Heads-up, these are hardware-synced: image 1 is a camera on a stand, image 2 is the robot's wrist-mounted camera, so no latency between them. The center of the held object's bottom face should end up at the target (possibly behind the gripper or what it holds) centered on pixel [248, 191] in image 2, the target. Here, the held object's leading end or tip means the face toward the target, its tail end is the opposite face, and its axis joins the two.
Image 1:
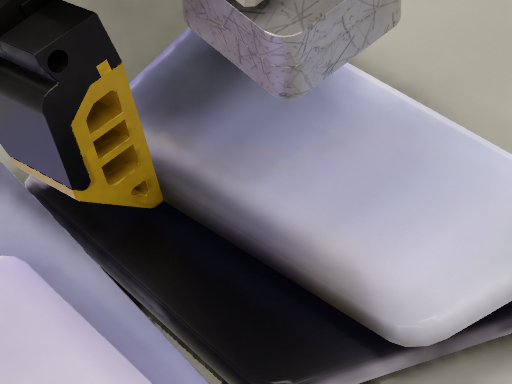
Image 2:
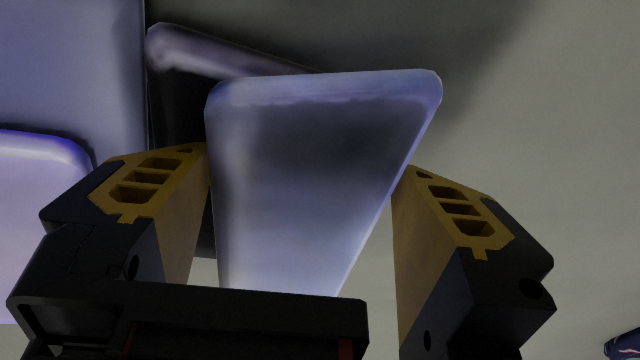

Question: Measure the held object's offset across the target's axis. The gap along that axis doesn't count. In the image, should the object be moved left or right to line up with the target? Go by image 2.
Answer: Left
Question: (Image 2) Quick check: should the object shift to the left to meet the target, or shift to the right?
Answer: It should shift to the left.
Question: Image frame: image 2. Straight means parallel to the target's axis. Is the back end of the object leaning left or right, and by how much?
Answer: Left, 10°
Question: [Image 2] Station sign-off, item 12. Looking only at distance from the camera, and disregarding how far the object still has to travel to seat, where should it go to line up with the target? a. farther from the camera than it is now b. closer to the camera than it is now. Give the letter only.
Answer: b
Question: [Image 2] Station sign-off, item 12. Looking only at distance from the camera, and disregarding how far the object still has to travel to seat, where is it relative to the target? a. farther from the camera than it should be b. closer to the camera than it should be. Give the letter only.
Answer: a
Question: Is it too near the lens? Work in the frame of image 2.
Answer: No
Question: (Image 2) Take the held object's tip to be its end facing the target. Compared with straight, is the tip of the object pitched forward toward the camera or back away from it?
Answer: The tip is pitched back away from the camera.
